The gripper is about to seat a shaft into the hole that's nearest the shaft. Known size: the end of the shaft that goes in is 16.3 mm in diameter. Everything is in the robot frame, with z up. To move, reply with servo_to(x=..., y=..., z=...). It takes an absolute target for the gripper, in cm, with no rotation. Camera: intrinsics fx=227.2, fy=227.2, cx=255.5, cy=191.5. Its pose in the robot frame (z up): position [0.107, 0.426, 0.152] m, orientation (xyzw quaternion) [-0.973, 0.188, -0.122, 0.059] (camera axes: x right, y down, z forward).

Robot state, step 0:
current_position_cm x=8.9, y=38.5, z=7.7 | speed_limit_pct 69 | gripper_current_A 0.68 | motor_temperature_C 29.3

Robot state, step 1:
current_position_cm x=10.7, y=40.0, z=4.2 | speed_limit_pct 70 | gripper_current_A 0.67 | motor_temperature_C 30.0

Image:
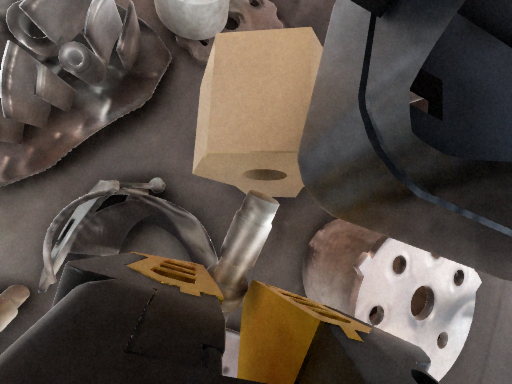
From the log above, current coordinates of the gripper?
x=10.7, y=40.0, z=4.2

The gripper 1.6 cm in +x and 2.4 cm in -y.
servo_to(x=12.3, y=37.6, z=4.2)
